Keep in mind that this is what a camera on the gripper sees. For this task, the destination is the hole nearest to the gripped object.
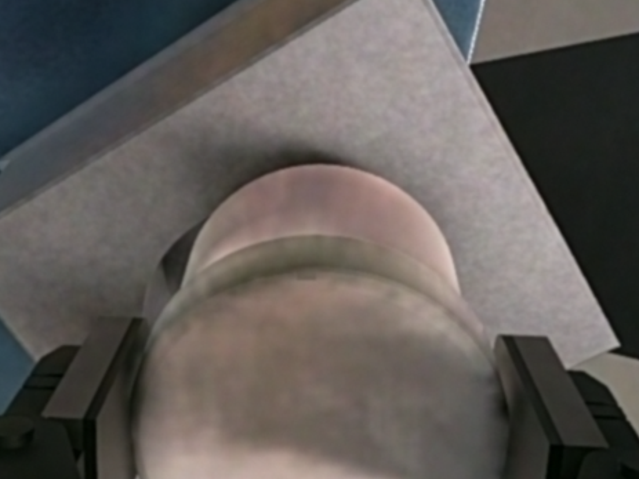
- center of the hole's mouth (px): (278, 328)
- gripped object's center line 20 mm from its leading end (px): (318, 339)
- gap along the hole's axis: 9.1 mm
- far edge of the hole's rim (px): (276, 441)
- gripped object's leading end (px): (319, 284)
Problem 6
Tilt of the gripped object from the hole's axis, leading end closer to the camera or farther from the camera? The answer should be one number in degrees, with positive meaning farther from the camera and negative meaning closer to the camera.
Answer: 0
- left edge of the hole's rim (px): (142, 324)
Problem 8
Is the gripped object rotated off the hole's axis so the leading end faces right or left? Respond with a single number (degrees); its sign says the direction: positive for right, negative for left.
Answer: 1
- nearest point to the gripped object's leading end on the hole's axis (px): (277, 351)
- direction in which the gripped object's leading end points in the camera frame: [0.08, -0.43, 0.90]
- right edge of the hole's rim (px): (416, 332)
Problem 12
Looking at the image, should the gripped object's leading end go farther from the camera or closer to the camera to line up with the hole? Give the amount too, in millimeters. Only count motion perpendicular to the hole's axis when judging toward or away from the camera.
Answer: 14.1 mm farther
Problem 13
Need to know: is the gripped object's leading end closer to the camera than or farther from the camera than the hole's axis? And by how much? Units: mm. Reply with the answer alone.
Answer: 14.1 mm closer
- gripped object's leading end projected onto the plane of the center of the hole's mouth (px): (319, 263)
